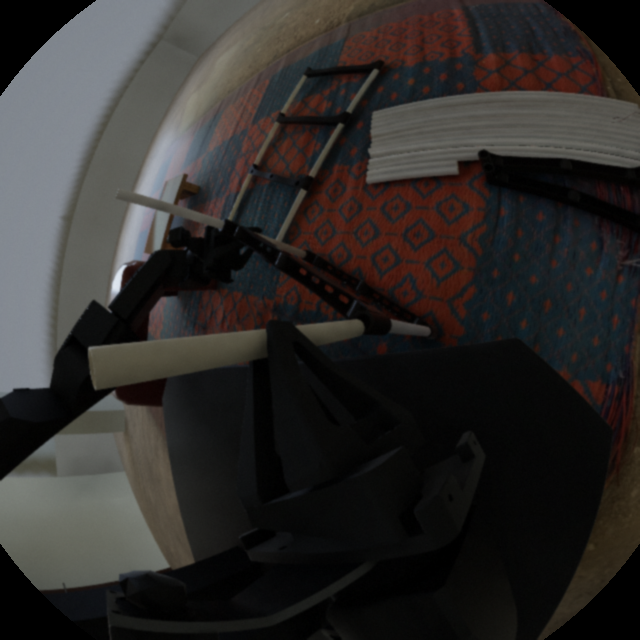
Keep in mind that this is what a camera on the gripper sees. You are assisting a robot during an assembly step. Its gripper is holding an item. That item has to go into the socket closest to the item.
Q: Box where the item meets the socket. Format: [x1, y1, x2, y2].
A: [290, 270, 390, 370]
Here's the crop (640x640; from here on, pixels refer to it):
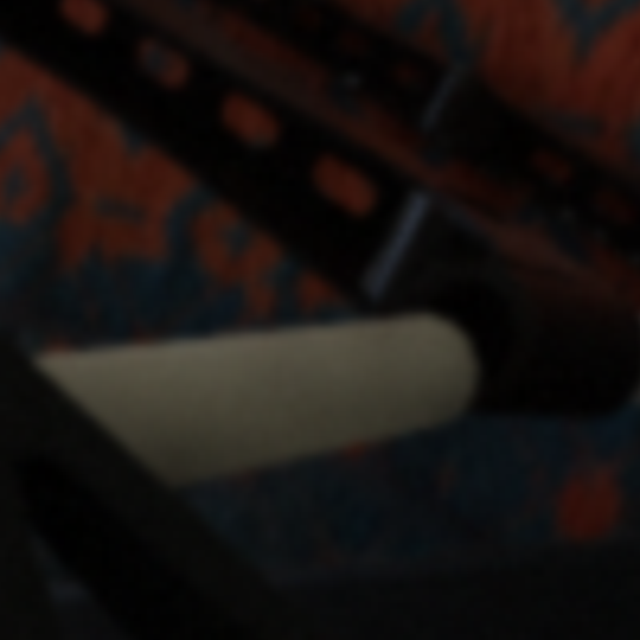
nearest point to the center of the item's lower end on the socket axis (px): (440, 330)
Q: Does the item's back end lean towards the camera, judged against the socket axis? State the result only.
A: yes
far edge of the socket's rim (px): (420, 328)
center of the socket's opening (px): (466, 334)
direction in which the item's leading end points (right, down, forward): [0.55, -0.05, 0.83]
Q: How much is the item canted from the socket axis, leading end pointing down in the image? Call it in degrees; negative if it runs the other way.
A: -7.0
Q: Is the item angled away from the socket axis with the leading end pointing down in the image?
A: no
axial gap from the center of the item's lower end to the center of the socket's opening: 6.3 mm
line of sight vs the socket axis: 30.3°
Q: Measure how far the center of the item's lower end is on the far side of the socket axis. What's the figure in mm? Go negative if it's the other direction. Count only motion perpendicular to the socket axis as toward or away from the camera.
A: 1.2
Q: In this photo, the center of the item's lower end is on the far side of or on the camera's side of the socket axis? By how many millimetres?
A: far side, 1.2 mm
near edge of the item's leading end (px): (477, 377)
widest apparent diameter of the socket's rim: 110 px
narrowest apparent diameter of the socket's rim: 93 px
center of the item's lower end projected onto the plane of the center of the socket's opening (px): (453, 374)
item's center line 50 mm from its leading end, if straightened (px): (160, 339)
